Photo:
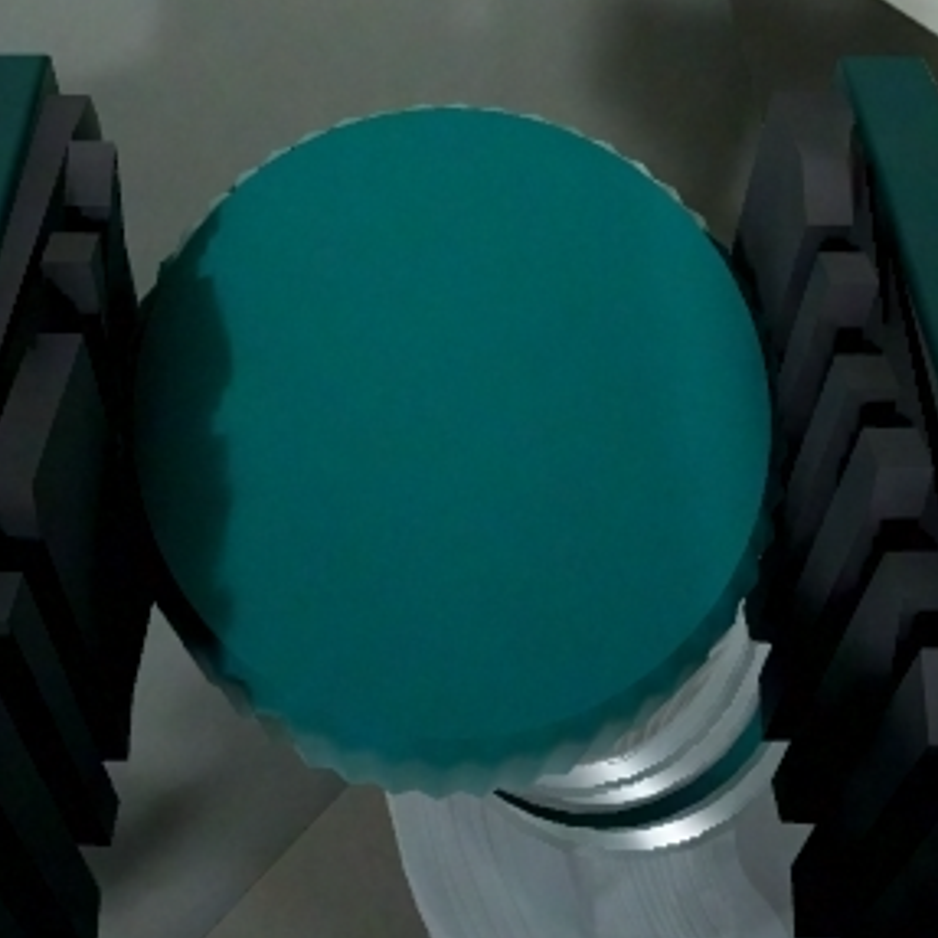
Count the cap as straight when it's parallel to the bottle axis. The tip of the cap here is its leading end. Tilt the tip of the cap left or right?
Right
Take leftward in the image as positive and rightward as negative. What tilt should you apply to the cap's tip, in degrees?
-19.3°
